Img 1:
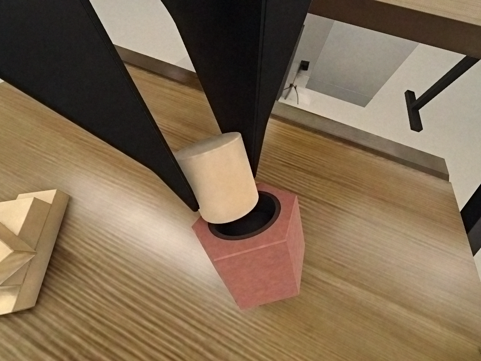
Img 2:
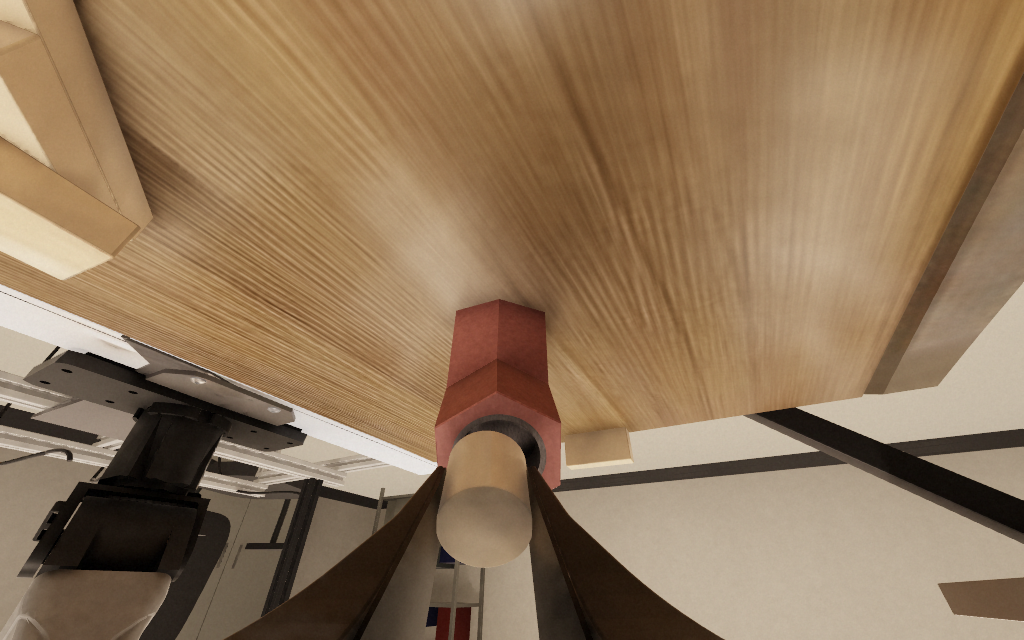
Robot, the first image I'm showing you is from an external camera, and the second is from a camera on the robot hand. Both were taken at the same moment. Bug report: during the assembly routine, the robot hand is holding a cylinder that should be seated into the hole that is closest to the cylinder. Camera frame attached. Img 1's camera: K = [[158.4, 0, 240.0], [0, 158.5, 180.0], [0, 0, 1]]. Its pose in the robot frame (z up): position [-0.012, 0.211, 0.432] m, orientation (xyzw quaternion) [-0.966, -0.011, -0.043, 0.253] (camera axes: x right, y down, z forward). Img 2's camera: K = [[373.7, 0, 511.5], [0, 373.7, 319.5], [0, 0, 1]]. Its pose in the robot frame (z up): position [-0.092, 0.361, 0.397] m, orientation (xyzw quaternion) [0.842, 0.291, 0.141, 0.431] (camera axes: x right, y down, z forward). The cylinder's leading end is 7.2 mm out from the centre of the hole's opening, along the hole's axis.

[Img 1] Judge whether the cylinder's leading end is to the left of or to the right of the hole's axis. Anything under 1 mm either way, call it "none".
left
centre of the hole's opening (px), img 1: [243, 210]
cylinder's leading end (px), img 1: [229, 202]
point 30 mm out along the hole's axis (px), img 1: [223, 157]
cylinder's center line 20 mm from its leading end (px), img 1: [215, 166]
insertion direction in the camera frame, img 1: [0.28, 0.86, 0.43]
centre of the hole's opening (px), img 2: [499, 457]
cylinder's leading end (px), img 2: [487, 464]
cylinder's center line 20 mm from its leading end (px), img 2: [485, 503]
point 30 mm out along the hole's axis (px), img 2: [500, 514]
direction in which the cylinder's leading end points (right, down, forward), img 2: [-0.03, -0.25, 0.97]
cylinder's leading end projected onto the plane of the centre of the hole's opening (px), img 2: [487, 453]
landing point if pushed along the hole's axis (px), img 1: [234, 214]
